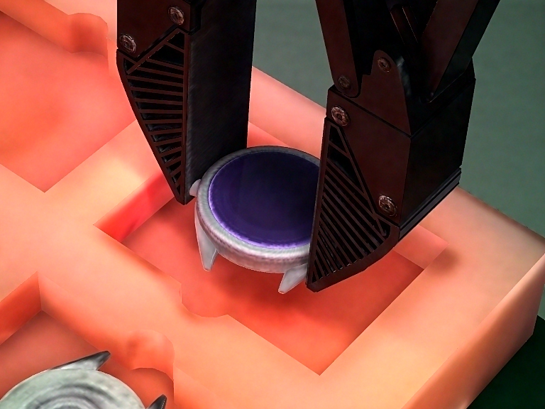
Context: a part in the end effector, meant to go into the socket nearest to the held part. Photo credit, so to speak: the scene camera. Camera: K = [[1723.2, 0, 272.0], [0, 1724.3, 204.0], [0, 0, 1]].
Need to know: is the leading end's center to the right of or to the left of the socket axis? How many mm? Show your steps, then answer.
Leading end at (271, 223), socket at (270, 234)
Gap along the axis ≈ 3.5 mm
Pushed straight in, it lands at (271, 231)
Its miss has a component of 0.6 px to the right
Scale that way ≈ 3.66 px/mm
Offset = 0.6 / 3.66 = 0.2 mm
Answer: Right, 0.2 mm
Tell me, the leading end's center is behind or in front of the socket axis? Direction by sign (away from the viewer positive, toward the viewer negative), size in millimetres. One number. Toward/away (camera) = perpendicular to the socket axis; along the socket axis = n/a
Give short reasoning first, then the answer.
Leading end at (271, 223), socket at (270, 234)
Gap along the axis ≈ 3.5 mm
Pushed straight in, it lands at (271, 231)
Its miss has a component of 2.8 px away from the viewer
Scale that way ≈ 2.67 px/mm
Offset = 2.8 / 2.67 = 1.0 mm
Answer: 1.0
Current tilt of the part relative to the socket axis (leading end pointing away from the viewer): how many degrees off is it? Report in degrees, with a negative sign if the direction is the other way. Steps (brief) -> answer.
Leading end at (271, 223)
10 mm back along its center line: (274, 198)
If it were straight, that would be at (272, 197)
The difference has a component of 0.5 px toward the viewer
At about 2.67 px/mm, that's 0.5 / 2.67 = 0.2 mm
Its tail end leans asin(0.2 / 10) = 1° that way, so its leading end points away from the viewer
Answer: 1
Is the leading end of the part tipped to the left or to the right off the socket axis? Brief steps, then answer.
Leading end at (271, 223)
10 mm back along its center line: (274, 198)
If it were straight, that would be at (272, 197)
The difference has a component of 2.3 px to the right
At about 3.73 px/mm, that's 2.3 / 3.73 = 0.6 mm
Its tail end leans asin(0.6 / 10) = 3° that way, so its leading end points to the left
Answer: Left
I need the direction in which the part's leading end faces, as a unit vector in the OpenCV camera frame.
[-0.08, 0.68, 0.73]
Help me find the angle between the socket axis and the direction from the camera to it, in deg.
43°
